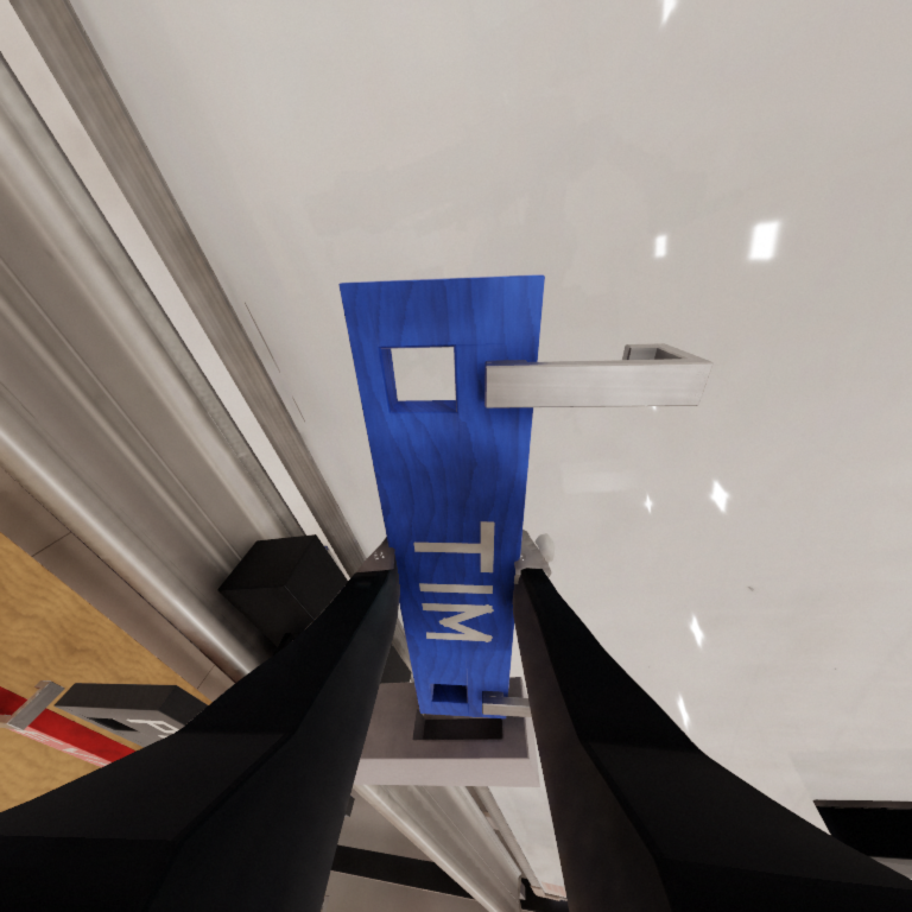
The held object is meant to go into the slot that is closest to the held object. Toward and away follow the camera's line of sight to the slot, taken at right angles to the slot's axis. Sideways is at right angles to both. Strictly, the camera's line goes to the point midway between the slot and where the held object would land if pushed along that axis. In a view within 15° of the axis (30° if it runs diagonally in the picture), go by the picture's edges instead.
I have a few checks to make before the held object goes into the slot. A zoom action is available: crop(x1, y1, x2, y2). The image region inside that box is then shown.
crop(200, 460, 640, 900)
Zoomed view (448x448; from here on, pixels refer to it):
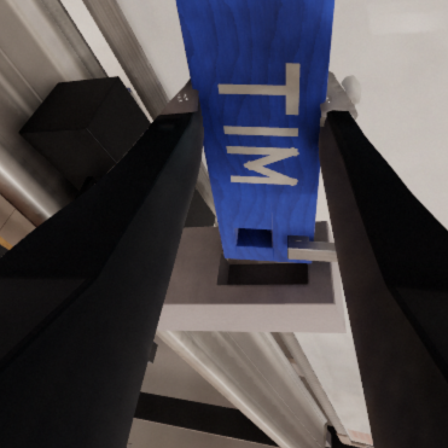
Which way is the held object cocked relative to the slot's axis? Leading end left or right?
Left
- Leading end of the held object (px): (268, 249)
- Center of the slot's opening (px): (262, 267)
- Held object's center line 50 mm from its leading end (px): (264, 179)
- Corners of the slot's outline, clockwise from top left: (220, 252), (307, 250), (308, 284), (216, 285)
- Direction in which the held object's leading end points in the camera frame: [0.04, 0.87, 0.49]
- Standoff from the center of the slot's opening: 9.3 mm
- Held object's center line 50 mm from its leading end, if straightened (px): (233, 187)
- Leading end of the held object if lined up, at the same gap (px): (256, 258)
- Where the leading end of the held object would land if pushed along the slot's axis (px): (273, 258)
